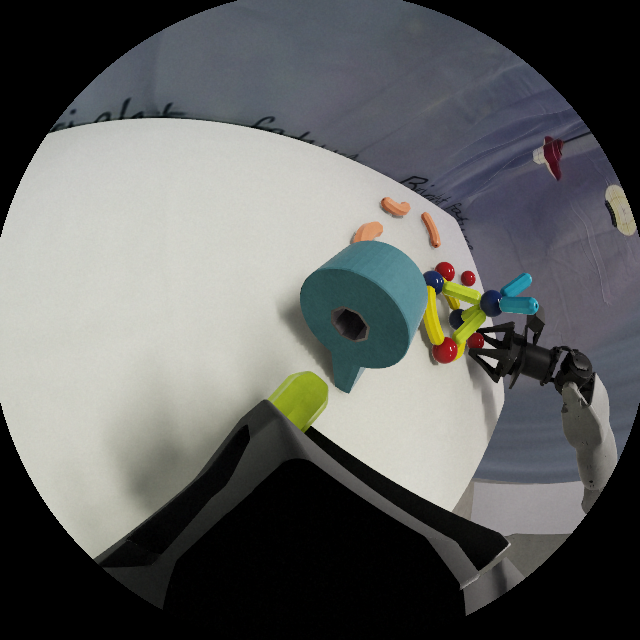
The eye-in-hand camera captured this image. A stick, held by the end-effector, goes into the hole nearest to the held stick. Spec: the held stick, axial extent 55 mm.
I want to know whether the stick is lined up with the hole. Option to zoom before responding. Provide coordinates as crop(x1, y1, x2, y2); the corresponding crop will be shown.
crop(260, 280, 440, 460)
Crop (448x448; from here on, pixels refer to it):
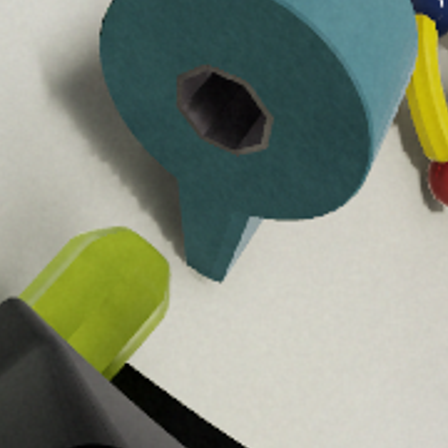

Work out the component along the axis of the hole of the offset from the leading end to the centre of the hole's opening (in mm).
37.9 mm

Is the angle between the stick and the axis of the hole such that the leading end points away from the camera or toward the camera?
toward

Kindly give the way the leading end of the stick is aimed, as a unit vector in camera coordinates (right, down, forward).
[0.64, -0.69, 0.35]

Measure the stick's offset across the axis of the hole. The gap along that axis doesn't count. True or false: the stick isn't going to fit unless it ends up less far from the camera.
False

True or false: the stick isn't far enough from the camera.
True

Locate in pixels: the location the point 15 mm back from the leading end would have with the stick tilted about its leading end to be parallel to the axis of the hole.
[88, 316]

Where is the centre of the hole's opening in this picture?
[222, 112]

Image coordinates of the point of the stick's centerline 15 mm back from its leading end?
[84, 316]

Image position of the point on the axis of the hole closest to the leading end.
[113, 244]

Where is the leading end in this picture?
[145, 246]
